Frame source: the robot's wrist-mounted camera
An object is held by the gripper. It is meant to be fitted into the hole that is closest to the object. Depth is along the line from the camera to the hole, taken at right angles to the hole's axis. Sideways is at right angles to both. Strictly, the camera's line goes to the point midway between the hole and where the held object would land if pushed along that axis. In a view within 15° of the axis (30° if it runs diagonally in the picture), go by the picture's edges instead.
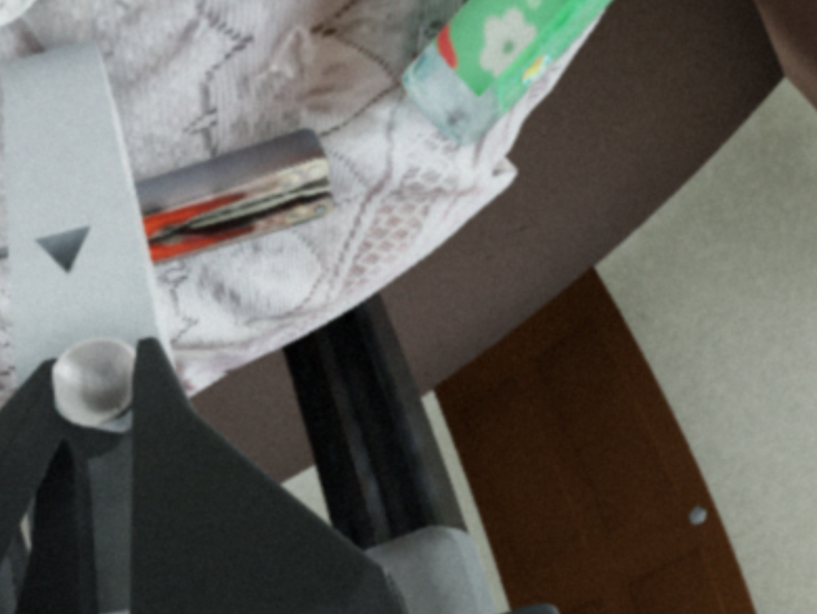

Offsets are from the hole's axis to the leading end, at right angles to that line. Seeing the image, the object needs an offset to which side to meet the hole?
The left

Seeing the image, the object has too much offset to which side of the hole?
The right

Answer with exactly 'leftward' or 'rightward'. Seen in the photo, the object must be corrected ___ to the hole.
leftward

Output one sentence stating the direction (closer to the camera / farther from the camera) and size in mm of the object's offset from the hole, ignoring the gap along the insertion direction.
The object is 4 mm closer to the camera.

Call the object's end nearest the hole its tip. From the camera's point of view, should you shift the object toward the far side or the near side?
The far side

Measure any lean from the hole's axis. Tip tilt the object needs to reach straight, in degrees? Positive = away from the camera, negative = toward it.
-2°
